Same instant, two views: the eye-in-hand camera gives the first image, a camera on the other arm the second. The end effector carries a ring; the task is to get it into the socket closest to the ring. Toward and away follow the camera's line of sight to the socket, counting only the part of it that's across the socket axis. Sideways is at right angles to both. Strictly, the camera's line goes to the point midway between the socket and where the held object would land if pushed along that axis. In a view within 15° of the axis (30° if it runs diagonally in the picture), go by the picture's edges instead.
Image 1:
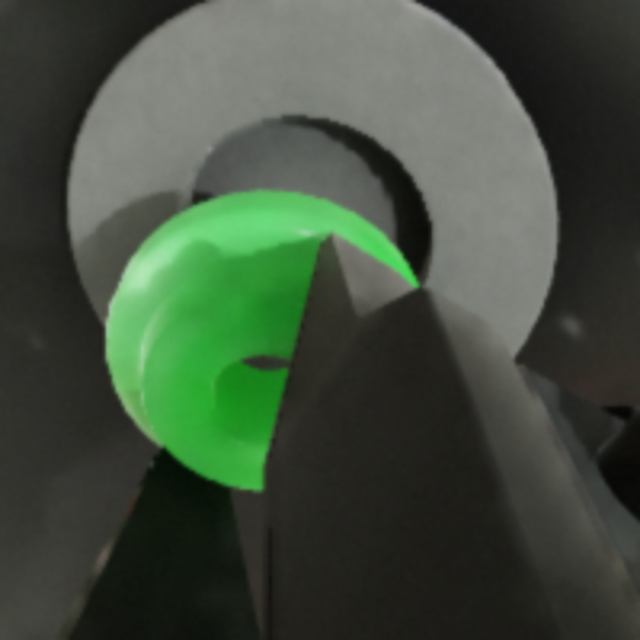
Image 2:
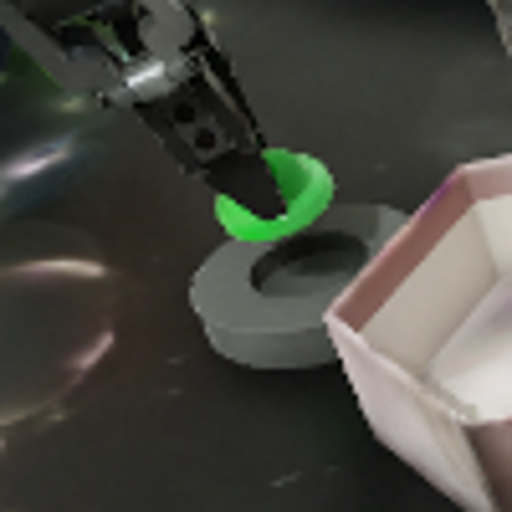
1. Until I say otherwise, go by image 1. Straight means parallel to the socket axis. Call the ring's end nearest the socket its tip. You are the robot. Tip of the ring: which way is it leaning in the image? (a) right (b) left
b
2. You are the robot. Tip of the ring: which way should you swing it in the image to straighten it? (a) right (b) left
a
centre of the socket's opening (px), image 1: (300, 244)
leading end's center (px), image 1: (268, 331)
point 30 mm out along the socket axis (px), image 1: (249, 360)
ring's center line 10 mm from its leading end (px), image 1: (265, 385)
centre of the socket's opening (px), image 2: (308, 264)
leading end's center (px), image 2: (280, 205)
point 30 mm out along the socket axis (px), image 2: (275, 185)
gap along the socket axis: 22.7 mm
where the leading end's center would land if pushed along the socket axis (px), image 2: (305, 264)
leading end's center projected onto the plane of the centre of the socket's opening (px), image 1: (302, 249)
